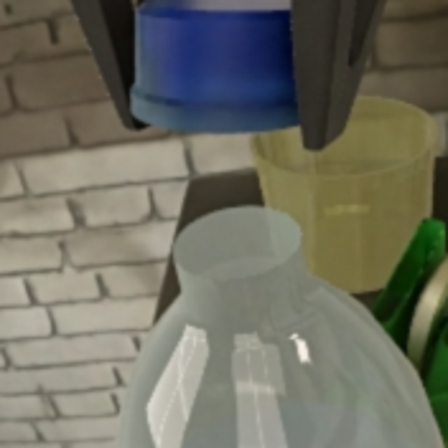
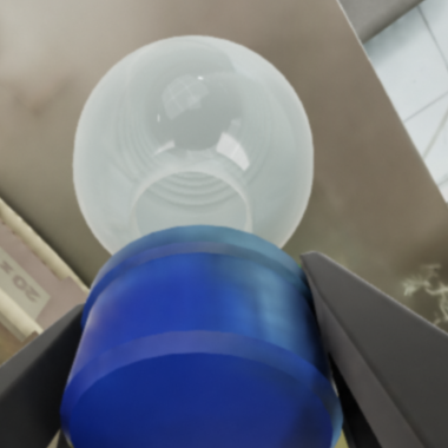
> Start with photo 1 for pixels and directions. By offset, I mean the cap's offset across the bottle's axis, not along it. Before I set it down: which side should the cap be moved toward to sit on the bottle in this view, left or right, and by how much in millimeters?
Left, 2.2 millimeters
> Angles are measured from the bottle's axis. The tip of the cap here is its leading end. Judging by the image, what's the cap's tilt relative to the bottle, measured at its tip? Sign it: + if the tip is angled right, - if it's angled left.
-9°
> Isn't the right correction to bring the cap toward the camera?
Yes
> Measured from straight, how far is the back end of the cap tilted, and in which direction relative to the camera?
8°, away from the camera
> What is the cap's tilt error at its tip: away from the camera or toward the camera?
The tip is off by 8° toward the camera.
